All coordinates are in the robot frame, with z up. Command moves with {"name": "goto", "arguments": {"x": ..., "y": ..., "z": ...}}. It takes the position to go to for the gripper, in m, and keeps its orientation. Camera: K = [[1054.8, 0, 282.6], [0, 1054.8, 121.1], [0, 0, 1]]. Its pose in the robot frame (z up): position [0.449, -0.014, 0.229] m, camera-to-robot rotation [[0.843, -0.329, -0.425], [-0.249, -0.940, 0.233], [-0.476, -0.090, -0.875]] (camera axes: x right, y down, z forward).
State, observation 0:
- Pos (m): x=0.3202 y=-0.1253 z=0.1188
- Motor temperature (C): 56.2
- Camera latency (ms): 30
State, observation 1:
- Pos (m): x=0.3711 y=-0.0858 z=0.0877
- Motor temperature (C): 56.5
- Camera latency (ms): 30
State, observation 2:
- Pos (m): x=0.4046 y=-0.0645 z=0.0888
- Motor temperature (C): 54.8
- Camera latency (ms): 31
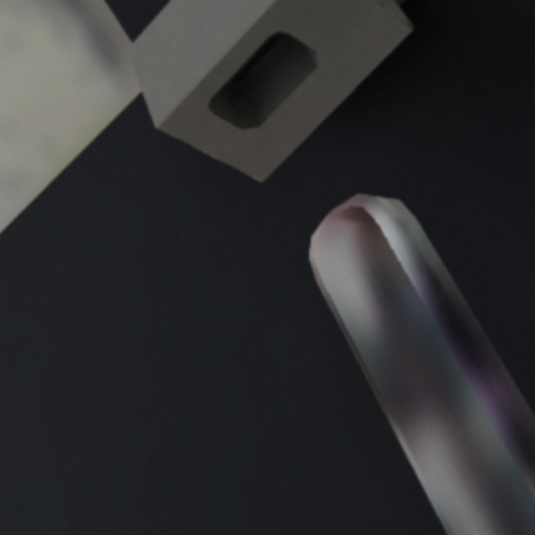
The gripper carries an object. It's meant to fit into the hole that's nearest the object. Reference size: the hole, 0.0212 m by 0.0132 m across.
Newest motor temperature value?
54.8 C
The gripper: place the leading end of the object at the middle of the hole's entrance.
{"name": "goto", "arguments": {"x": 0.3898, "y": -0.0347, "z": 0.0755}}
